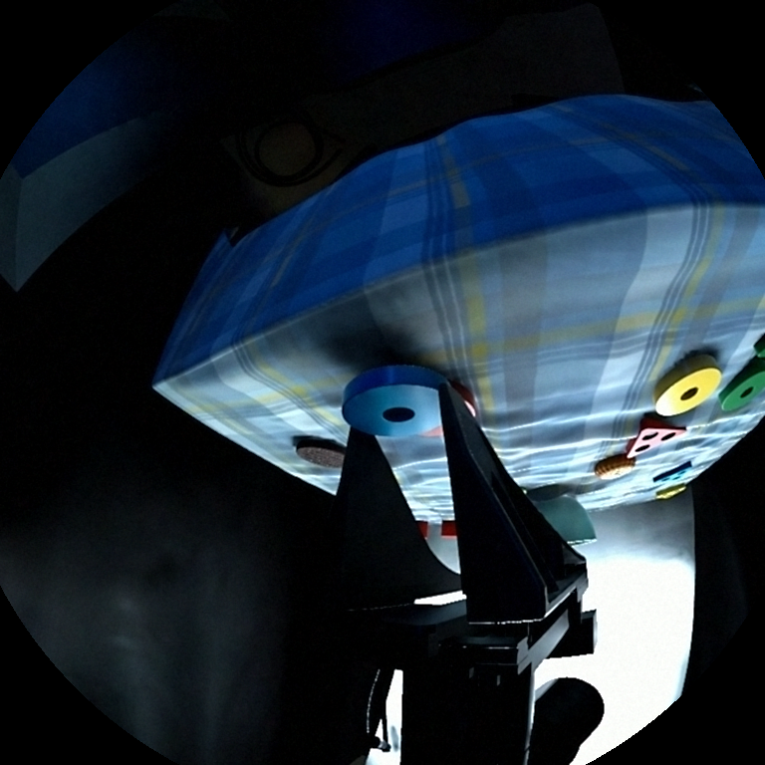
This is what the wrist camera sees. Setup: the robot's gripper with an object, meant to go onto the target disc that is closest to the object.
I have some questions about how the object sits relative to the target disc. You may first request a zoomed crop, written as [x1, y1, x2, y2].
[200, 140, 540, 480]
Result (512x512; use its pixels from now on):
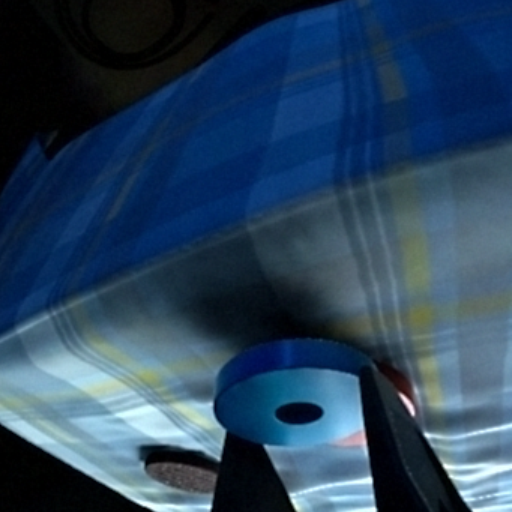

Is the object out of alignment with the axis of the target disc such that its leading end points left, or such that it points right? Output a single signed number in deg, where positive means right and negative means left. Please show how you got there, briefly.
Leading end at (297, 387)
10 mm back along its center line: (298, 420)
If it were straight, that would be at (293, 419)
The difference has a component of 5.1 px right
At about 3.83 px/mm, that's 5.1 / 3.83 = 1.3 mm
Its tail end leans asin(1.3 / 10) = 7° that way, so its leading end points left
Answer: -7

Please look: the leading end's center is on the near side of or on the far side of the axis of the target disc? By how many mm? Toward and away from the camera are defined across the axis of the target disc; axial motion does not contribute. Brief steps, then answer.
Leading end at (297, 387), target disc at (344, 416)
Gap along the axis ≈ 4.0 mm
Pushed straight on, it lands at (298, 375)
Its miss has a component of 38.1 px to the near side
Scale that way ≈ 1.72 px/mm
Offset = 38.1 / 1.72 = 22.2 mm
Answer: Near side, 22.2 mm

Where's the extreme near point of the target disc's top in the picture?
(350, 377)

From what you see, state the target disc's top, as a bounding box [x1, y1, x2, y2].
[273, 378, 415, 446]
